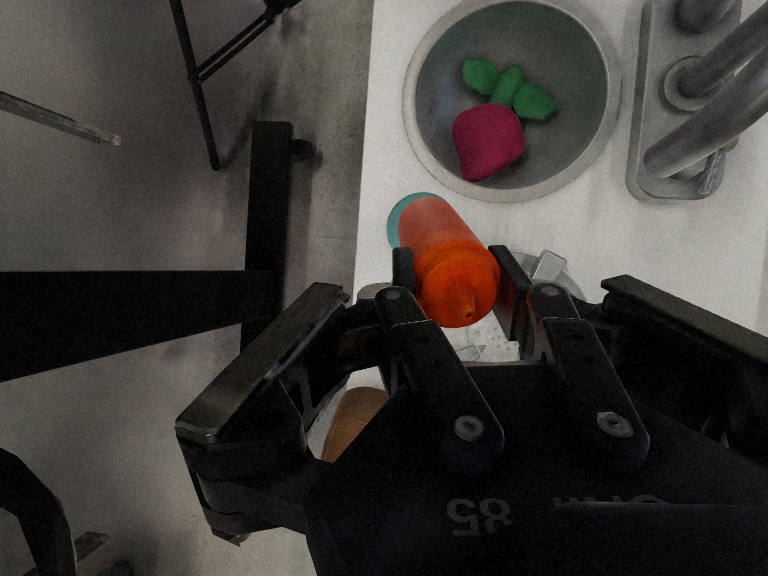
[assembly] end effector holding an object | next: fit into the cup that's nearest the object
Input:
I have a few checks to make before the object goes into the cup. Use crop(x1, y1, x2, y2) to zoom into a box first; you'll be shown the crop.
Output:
crop(220, 0, 560, 340)
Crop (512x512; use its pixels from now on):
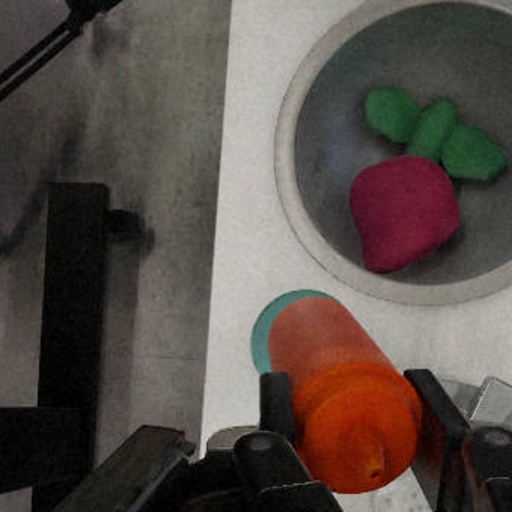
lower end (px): x=312, y=341
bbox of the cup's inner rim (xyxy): [253, 291, 355, 395]
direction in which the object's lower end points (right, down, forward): [-0.02, -0.40, 0.92]
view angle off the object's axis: 17°
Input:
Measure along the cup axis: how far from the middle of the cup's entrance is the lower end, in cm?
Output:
Can't tell exactly when looking along the axis: about 2.2 to 5 cm. A side view would help.
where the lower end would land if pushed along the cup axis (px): x=318, y=352
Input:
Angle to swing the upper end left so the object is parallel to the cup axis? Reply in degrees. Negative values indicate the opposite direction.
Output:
10
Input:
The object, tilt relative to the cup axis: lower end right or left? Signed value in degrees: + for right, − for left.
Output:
-10
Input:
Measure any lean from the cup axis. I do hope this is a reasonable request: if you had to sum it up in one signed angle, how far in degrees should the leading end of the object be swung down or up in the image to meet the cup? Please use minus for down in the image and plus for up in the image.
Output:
-21°
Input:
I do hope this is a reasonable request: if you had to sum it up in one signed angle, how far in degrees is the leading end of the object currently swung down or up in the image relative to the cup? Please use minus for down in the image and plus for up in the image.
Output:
+21°
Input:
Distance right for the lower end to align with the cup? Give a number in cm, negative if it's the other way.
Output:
-0.6
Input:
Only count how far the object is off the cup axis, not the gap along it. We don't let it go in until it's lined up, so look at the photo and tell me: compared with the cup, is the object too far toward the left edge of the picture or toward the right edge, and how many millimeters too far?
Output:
Toward the right edge, 6 mm
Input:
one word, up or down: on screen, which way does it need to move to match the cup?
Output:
up
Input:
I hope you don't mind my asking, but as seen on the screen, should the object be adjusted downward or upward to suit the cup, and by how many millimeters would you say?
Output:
Upward, 4 mm
